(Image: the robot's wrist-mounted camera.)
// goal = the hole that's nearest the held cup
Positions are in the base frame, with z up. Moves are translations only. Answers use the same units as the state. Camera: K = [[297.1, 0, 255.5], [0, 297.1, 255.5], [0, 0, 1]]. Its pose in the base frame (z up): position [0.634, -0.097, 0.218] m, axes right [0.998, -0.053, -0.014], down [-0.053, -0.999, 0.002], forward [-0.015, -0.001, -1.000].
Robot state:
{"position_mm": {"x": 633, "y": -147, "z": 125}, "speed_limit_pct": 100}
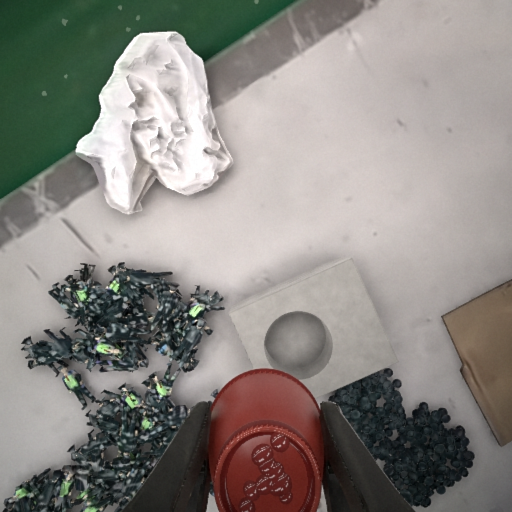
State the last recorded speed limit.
100%

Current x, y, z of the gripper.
{"x": 633, "y": -147, "z": 125}
